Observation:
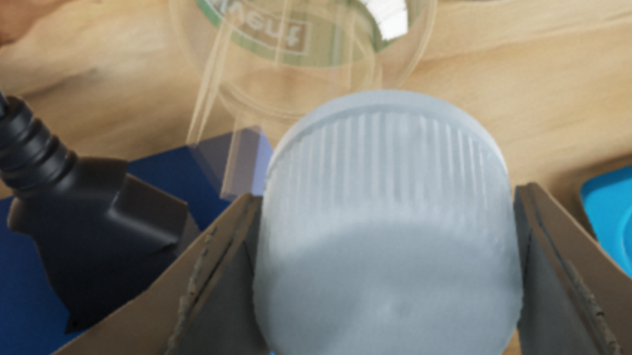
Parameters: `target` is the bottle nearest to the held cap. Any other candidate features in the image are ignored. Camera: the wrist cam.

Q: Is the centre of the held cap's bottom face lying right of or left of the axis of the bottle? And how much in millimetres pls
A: 14.5 mm right
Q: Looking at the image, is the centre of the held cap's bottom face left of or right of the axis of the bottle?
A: right
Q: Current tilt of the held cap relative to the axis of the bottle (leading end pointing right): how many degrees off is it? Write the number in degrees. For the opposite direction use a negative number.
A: 0
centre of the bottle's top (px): [281, 145]
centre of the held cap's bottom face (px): [387, 191]
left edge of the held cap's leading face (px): [265, 184]
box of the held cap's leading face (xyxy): [265, 89, 508, 282]
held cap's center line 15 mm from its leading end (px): [387, 267]
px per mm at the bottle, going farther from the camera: 5.8
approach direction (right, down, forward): [0.00, -0.60, 0.80]
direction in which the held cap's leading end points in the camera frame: [0.00, -0.58, 0.82]
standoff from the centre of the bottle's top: 10.0 mm
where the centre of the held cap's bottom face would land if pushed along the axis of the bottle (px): [387, 145]
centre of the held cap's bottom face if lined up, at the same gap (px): [276, 191]
